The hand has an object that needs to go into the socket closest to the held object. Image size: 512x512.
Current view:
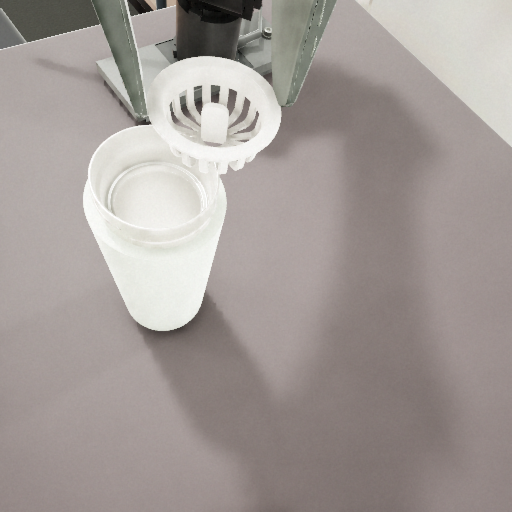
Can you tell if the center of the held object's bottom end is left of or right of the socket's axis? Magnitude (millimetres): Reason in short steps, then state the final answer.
Leading end at [213, 140], socket at [156, 174]
Gap along the axis ≈ 19.8 mm
Pushed straight in, it lands at [208, 173]
Its miss has a component of 52.0 px right
Scale that way ≈ 2.54 px/mm
Offset = 52.0 / 2.54 = 20.5 mm
Answer: 20.5 mm right
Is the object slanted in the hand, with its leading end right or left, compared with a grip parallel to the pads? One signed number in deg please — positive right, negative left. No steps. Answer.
0
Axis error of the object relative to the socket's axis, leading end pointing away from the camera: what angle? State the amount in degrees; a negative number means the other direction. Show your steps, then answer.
If it were straight, the object would be seen about 41° from end-on
It's seen about 40° from end-on
Its upper end leans 41 - 40 = 1° towards the camera, so its leading end points away from the camera
Answer: +1
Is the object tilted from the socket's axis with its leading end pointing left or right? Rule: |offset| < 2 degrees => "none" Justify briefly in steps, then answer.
Leading end at [213, 140]
10 mm back along its center line: [214, 120]
If it were straight, that would be at [216, 120]
The difference has a component of 1.7 px left
At about 3.01 px/mm, that's 1.7 / 3.01 = 0.6 mm
Its upper end leans asin(0.6 / 10) = 3° that way, so its leading end points right
Answer: right
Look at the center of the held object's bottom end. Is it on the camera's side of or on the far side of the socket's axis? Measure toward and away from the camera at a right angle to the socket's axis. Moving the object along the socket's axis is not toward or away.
far side
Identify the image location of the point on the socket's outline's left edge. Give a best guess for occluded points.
[91, 168]
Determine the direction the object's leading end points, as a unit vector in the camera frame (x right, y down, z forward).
[-0.16, 0.38, 0.91]
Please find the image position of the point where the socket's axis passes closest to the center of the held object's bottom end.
[154, 139]
